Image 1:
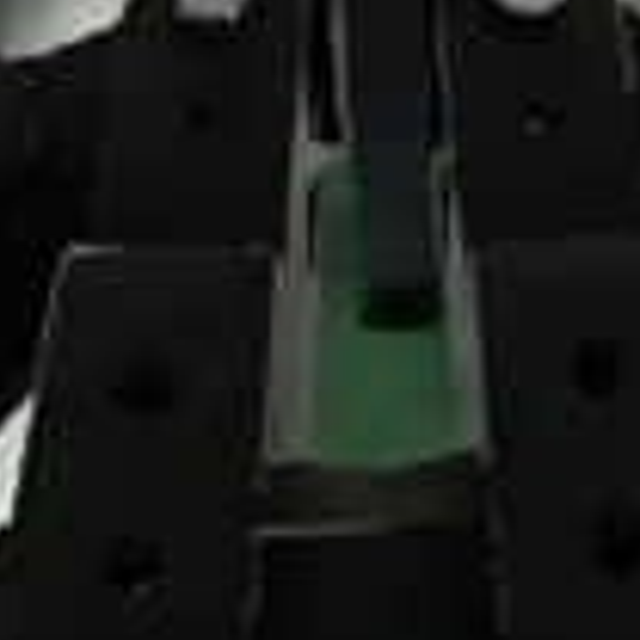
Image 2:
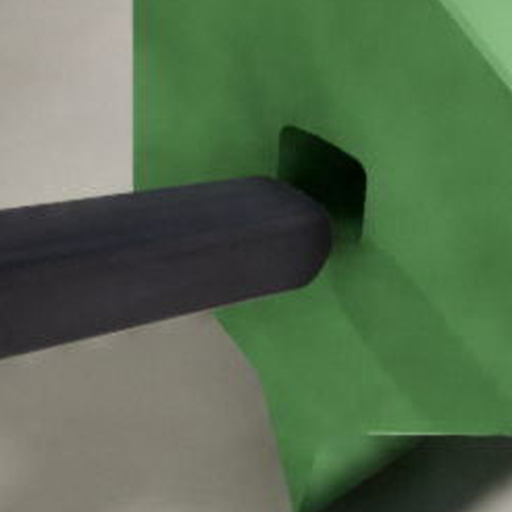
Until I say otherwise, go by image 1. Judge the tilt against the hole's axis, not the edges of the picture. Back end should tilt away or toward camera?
away
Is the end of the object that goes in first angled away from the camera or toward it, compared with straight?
away
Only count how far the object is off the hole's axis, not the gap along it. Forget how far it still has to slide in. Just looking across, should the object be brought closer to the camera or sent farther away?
closer
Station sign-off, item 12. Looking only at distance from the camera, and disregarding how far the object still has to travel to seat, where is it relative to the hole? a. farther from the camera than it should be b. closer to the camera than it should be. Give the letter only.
a
